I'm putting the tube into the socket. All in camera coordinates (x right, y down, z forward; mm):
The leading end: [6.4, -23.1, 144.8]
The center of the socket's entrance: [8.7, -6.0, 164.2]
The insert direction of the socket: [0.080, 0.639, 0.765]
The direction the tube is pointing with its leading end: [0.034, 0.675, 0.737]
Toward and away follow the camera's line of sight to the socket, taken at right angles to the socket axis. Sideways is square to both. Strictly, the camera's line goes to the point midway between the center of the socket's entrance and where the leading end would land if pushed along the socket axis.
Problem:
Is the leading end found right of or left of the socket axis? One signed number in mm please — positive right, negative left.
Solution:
-0.2

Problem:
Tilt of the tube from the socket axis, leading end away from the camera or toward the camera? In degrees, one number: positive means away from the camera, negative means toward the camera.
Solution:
-3

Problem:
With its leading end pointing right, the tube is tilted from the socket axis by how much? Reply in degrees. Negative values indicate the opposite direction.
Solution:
-3

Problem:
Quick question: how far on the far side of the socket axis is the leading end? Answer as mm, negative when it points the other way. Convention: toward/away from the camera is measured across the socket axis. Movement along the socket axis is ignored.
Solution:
0.6
